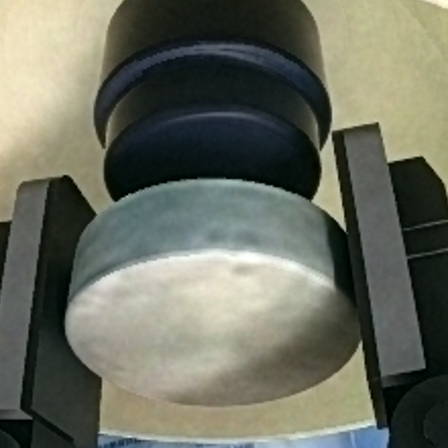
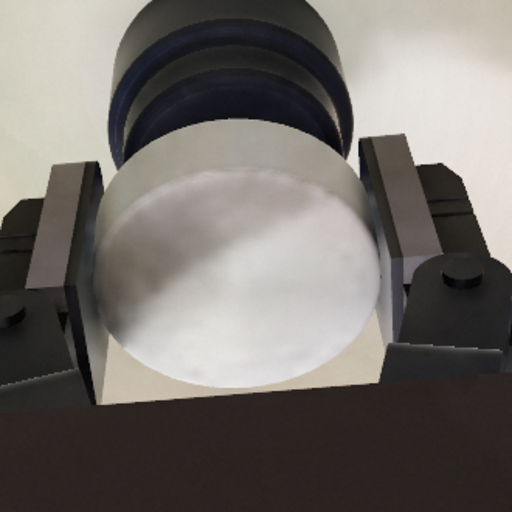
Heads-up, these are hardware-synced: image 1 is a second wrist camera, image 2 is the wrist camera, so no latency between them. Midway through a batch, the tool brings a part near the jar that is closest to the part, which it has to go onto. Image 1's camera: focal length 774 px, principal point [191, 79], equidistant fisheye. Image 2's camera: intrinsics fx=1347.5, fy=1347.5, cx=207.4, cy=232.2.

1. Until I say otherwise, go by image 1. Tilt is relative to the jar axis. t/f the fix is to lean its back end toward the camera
false
